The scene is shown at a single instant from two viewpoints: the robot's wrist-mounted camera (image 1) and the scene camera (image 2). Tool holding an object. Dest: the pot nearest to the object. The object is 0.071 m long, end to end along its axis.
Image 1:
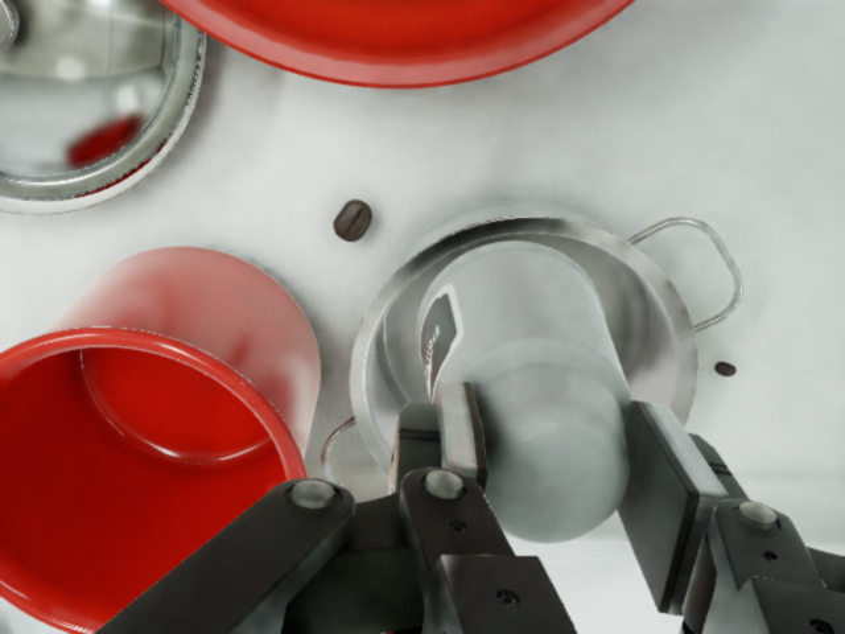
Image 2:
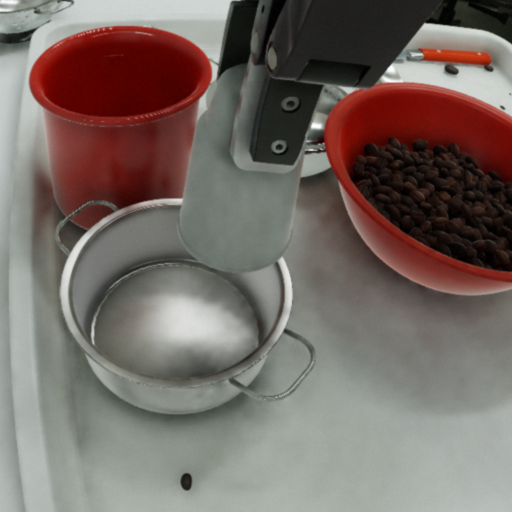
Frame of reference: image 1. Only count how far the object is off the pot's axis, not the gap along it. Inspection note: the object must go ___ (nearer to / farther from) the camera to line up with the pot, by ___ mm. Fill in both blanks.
Farther from, 26.5 mm

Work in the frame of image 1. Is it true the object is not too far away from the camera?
Yes
